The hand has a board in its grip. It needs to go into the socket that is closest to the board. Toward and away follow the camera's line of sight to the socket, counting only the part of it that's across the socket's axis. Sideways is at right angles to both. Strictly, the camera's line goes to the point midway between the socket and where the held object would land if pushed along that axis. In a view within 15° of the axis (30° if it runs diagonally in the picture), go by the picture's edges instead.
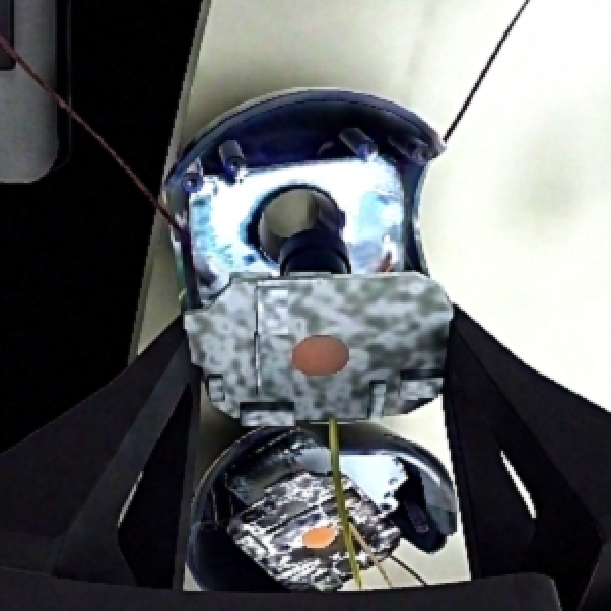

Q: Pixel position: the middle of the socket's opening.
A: x=300, y=230
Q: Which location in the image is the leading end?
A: x=314, y=256
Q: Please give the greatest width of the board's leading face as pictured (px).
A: 70
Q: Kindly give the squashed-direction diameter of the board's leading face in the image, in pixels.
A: 56
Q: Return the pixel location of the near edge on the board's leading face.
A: x=299, y=230
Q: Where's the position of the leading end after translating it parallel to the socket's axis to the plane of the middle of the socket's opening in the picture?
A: x=291, y=213
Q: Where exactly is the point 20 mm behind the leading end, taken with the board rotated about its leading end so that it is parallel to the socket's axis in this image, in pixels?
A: x=335, y=295
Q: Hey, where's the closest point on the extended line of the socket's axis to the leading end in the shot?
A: x=325, y=274
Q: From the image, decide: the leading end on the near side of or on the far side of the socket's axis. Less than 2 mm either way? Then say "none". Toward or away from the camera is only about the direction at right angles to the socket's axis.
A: near side
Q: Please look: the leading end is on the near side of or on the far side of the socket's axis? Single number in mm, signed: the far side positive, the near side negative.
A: -5.6
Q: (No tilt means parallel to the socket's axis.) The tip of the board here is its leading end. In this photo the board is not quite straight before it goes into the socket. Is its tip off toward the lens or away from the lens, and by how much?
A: Toward the lens, 5.7°
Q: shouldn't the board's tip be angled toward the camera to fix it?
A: no
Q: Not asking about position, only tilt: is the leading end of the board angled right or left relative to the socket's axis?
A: right
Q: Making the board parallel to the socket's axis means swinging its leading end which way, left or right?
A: left
